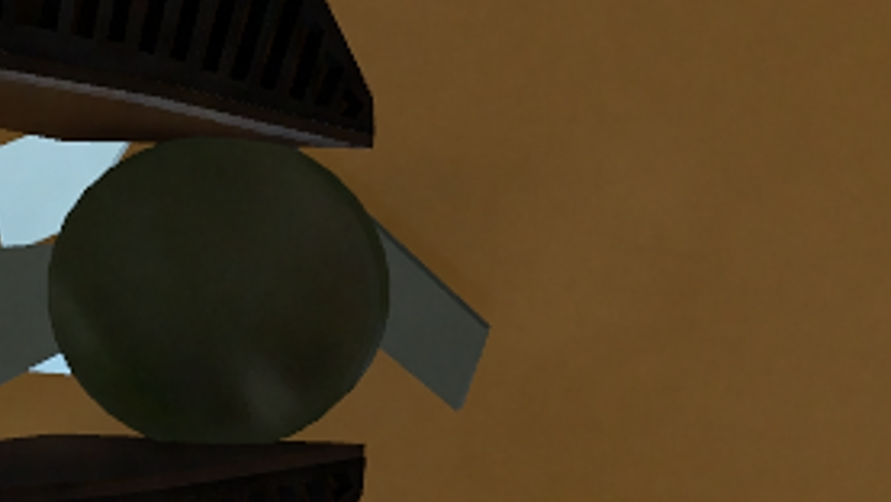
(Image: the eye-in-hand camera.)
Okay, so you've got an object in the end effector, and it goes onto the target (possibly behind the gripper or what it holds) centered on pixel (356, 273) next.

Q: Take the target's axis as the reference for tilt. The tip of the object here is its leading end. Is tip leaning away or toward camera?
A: away
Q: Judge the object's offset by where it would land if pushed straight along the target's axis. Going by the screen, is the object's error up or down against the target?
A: The error is up on the screen.
